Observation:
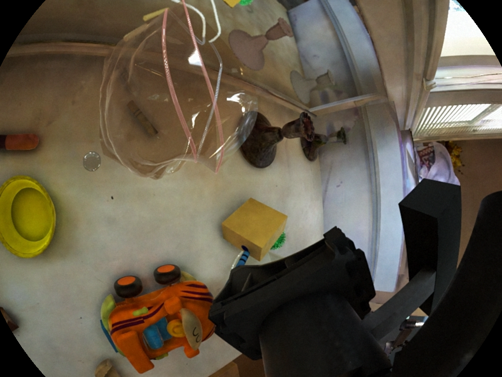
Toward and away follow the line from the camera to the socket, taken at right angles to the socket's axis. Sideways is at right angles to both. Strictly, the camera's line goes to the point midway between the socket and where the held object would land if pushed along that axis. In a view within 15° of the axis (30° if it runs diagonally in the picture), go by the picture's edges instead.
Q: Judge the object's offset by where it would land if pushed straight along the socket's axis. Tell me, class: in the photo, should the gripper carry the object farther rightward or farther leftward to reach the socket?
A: It should carry it farther leftward.
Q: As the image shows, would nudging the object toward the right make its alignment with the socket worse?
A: Yes
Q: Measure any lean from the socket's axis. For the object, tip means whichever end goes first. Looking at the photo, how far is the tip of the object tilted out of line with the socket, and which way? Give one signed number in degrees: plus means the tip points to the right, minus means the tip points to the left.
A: -10.6°
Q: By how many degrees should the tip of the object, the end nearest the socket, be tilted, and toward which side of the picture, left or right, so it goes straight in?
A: 10.6° to the right
